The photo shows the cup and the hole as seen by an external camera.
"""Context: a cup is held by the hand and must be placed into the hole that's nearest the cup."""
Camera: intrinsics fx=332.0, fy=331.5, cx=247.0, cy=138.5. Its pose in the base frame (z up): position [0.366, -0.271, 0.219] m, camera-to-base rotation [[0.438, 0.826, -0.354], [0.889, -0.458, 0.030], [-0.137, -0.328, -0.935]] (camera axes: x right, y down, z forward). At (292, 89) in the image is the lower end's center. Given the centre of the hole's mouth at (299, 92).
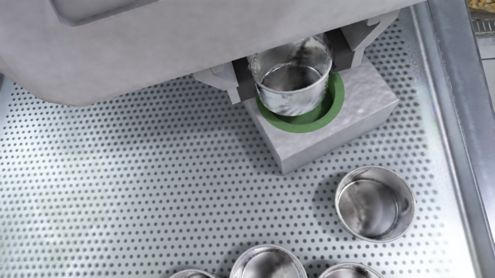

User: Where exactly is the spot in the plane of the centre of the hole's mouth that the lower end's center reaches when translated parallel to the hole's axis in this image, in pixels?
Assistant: (292, 93)
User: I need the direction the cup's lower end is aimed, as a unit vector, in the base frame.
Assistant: [0.20, -0.04, -0.98]
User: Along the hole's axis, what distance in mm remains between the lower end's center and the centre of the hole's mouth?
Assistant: 5.8 mm
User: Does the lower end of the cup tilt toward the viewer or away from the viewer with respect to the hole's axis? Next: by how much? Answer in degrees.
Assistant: toward, 11.2°
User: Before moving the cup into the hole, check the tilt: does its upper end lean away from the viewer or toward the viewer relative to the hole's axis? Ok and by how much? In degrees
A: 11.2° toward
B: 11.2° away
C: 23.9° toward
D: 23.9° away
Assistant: B
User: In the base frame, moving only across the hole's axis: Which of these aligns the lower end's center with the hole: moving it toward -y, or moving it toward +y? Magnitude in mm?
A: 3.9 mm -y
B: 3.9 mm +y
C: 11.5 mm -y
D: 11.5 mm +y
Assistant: B
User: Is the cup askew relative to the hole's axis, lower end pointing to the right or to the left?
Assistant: right
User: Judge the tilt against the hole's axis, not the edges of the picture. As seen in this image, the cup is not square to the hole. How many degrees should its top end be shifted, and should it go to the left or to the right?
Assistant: 3.5 degrees, to the right
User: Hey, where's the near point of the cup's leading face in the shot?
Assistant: (292, 117)
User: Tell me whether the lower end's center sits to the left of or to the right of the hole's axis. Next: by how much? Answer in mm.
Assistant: left, 3.8 mm
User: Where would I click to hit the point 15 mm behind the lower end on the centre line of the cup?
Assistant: (290, 71)
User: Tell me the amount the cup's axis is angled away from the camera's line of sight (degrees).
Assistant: 39.0°
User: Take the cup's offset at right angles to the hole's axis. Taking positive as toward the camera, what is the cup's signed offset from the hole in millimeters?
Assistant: +1.1 mm
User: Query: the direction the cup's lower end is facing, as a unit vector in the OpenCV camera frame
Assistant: [0.18, 0.50, 0.84]
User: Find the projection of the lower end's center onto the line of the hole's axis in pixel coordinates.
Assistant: (299, 87)
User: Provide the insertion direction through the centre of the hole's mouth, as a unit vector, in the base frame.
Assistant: [0.00, 0.00, -1.00]
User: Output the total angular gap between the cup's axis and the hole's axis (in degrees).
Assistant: 11.7°
